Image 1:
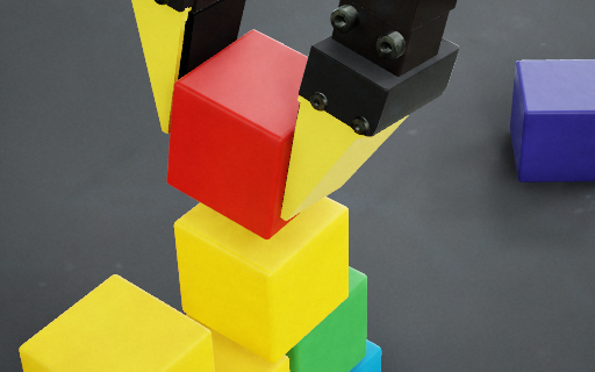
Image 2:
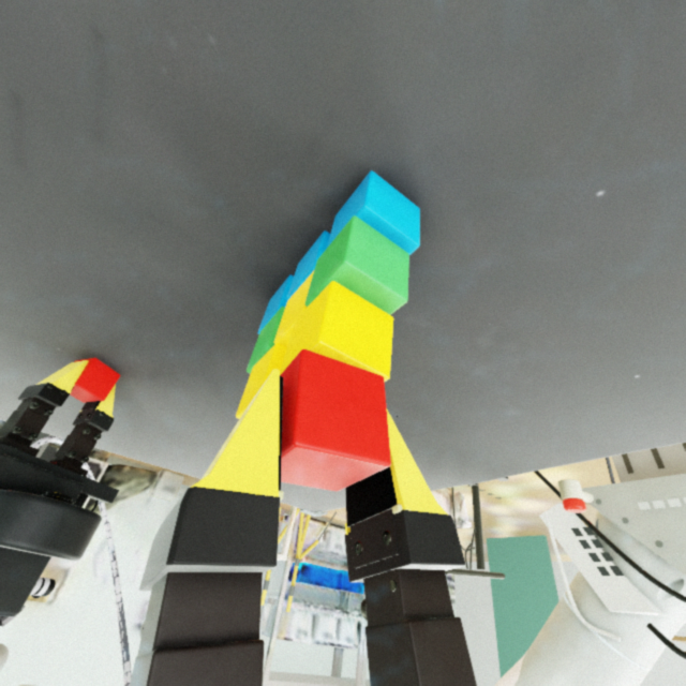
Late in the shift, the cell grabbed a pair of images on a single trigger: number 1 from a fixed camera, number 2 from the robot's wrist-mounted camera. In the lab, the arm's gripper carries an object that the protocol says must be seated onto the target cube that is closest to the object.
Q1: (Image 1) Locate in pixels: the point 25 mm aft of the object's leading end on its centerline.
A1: (264, 98)

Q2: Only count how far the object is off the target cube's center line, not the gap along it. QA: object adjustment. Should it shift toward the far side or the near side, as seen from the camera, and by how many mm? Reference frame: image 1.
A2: Near side, 5 mm

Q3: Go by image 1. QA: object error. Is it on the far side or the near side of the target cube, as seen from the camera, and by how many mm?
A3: Far side, 5 mm

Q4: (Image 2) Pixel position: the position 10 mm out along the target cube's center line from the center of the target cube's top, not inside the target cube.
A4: (327, 403)

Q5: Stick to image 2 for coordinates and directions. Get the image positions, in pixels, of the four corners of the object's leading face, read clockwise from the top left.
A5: (302, 346), (385, 375), (338, 411), (265, 391)

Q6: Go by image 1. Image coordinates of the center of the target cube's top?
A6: (261, 214)

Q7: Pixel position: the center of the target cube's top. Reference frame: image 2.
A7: (332, 378)

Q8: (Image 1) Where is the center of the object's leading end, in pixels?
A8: (253, 182)

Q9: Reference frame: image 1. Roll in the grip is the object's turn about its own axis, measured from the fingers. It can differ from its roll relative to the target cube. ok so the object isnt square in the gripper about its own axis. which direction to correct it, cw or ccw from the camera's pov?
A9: cw

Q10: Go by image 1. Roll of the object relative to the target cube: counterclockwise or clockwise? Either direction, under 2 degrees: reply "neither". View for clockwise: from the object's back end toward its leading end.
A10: counterclockwise

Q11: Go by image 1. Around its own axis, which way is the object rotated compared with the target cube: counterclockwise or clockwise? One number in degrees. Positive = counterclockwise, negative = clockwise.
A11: 3.6

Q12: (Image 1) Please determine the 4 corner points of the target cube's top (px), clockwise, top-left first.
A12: (170, 222), (254, 157), (351, 206), (269, 276)

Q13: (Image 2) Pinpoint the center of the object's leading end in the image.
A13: (323, 383)

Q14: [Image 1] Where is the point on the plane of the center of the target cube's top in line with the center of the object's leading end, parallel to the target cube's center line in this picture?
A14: (254, 199)

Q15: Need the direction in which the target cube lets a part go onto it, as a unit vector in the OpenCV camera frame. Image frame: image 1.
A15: [0.02, 0.76, 0.64]

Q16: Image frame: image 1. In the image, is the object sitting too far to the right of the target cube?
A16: No

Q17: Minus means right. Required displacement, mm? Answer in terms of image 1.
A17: -1 mm

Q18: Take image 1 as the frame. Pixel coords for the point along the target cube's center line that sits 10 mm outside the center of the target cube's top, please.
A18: (259, 181)

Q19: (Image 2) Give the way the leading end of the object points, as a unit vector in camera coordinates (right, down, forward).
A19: [0.00, -0.79, 0.62]

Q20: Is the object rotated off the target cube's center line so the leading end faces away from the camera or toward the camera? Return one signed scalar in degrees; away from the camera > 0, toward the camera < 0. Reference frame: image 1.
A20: 0.8

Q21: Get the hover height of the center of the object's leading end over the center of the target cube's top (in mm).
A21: 5 mm

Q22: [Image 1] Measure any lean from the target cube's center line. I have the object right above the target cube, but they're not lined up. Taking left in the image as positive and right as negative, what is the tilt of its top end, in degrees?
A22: -7.7°

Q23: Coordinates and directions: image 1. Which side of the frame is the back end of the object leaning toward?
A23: Right

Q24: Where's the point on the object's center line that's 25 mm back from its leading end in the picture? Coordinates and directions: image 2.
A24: (320, 456)

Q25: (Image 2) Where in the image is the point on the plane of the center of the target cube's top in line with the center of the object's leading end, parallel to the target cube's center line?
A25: (325, 370)

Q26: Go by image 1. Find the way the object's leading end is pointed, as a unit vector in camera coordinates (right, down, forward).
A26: [-0.11, 0.76, 0.64]

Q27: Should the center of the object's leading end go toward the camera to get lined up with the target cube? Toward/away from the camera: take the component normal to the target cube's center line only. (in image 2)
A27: no
